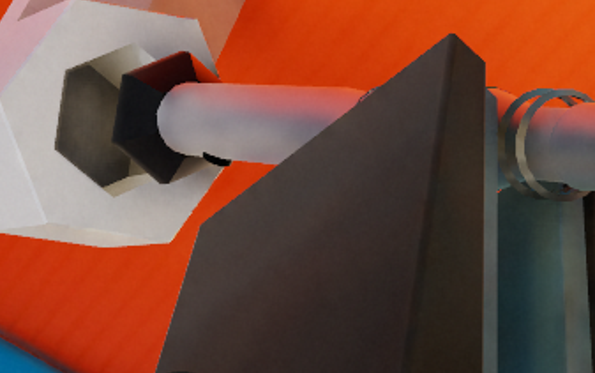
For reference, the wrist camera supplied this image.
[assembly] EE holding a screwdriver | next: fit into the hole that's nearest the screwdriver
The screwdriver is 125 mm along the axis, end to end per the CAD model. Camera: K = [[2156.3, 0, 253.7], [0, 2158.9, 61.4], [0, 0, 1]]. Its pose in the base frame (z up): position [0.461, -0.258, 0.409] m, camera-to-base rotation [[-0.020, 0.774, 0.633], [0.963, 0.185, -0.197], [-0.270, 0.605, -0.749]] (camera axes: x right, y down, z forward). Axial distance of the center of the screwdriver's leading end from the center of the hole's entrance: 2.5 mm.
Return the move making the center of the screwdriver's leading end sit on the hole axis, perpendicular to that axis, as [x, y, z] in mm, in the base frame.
[-1.0, -3.6, 2.4]
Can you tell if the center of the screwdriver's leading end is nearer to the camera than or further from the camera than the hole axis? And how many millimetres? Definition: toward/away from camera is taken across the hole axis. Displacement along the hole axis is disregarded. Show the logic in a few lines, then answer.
Leading end at (167, 117), hole at (124, 119)
Gap along the axis ≈ 2.5 mm
Pushed straight in, it lands at (160, 118)
Its miss has a component of 35.5 px further from the camera
Scale that way ≈ 8.11 px/mm
Offset = 35.5 / 8.11 = 4.4 mm
Final answer: 4.4 mm further
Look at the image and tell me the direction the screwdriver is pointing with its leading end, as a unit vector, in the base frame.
[0.58, -0.58, -0.57]
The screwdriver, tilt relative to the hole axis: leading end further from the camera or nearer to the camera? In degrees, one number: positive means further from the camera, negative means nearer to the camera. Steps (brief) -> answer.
Leading end at (167, 117)
50 mm back along its center line: (365, 131)
If it were straight, that would be at (347, 75)
The difference has a component of 6.0 px further from the camera
At about 9.59 px/mm, that's 6.0 / 9.59 = 0.6 mm
Its back end leans asin(0.6 / 50) = 1° that way, so its leading end points nearer to the camera
Final answer: -1
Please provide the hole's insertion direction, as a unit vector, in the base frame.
[0.67, -0.52, -0.53]
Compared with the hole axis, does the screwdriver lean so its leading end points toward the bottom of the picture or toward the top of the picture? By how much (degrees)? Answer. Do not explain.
6° up
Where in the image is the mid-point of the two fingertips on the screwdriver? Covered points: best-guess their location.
(405, 215)
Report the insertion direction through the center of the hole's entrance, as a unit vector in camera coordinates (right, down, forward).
[-0.38, 0.10, 0.92]
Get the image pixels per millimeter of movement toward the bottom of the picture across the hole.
8.6
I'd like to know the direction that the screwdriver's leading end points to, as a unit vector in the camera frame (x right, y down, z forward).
[-0.41, 0.00, 0.91]
